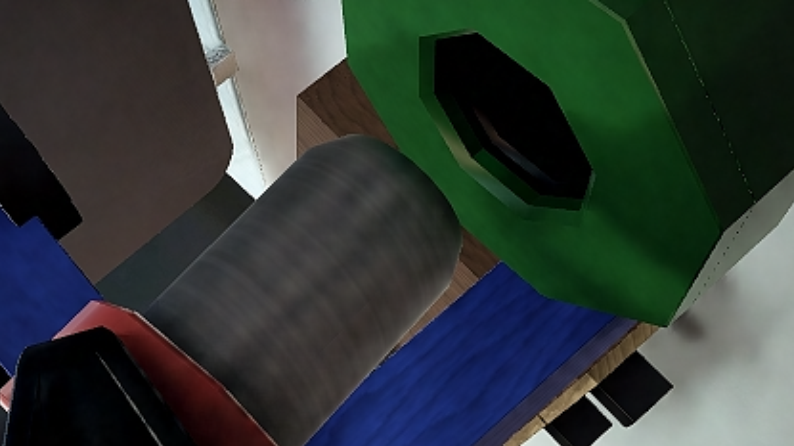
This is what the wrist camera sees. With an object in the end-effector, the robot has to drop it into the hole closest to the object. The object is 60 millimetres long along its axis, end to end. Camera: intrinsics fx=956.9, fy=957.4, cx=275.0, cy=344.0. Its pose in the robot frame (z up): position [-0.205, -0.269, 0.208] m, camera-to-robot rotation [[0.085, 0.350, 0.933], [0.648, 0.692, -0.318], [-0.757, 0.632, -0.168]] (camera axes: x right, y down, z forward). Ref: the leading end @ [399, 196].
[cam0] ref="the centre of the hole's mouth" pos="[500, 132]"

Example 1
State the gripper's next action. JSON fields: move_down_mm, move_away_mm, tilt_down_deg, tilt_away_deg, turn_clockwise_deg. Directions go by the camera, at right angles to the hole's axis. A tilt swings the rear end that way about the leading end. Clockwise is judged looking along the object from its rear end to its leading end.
{"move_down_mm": 1.9, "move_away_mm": -0.4, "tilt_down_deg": -6, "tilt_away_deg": 3, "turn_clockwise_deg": 0}
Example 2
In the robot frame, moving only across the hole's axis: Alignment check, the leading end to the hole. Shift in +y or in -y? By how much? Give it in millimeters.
2.0 mm +y
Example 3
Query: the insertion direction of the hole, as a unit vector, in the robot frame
[0.00, 0.00, -1.00]
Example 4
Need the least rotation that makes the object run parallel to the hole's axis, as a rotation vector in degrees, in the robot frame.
[7, 1, 0]
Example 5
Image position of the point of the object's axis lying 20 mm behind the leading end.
[294, 305]
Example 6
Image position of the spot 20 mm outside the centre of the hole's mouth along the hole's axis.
[387, 225]
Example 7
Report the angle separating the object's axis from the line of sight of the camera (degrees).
66
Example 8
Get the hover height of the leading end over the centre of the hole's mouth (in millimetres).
16.1
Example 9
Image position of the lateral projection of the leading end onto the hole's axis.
[409, 207]
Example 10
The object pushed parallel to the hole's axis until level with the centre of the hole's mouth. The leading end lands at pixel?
[489, 121]
